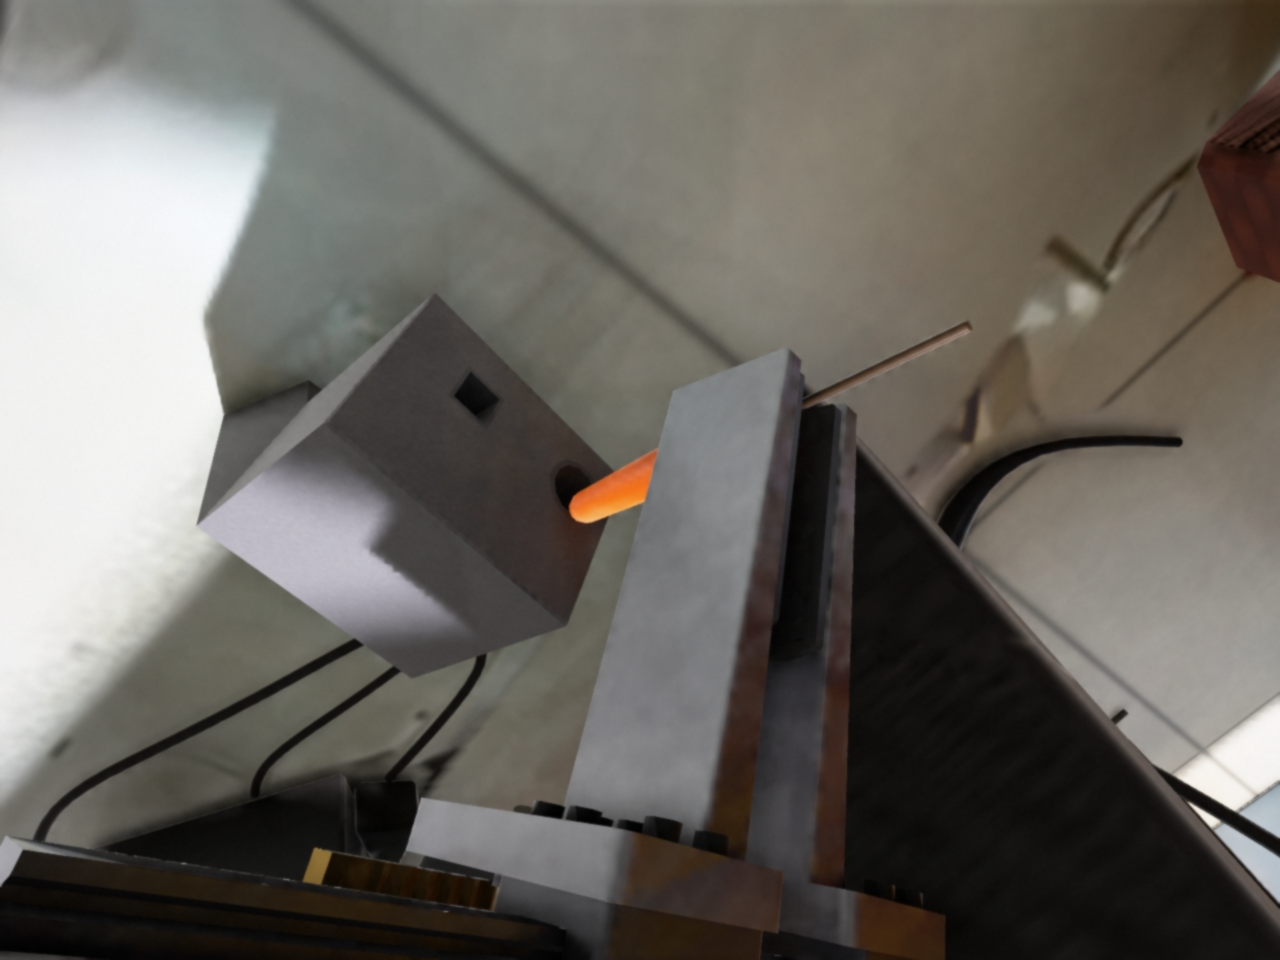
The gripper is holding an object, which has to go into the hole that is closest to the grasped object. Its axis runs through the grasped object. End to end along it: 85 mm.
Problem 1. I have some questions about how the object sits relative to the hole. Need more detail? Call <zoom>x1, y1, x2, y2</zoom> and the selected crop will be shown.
<zoom>500, 430, 690, 620</zoom>
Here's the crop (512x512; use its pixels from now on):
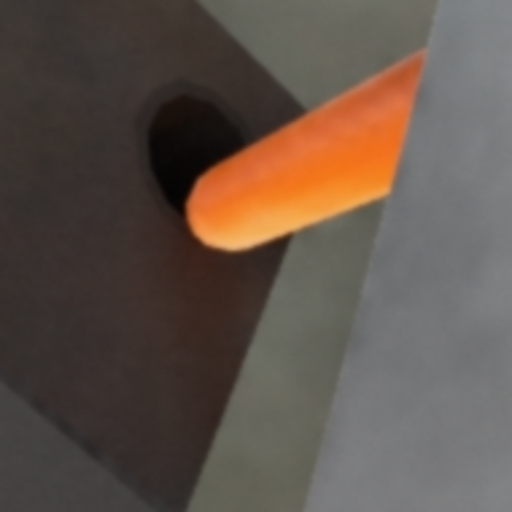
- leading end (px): [209, 217]
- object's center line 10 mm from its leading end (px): [298, 175]
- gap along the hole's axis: 2 mm
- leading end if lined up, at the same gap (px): [218, 157]
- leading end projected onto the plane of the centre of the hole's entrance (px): [194, 224]
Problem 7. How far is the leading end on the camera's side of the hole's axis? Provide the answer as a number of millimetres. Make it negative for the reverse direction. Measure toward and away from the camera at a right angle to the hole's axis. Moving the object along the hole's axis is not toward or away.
4
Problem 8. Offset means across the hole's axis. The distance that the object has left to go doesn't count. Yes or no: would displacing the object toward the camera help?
No
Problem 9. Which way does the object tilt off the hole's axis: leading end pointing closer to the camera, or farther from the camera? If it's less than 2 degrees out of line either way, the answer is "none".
none
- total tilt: 0.5 degrees
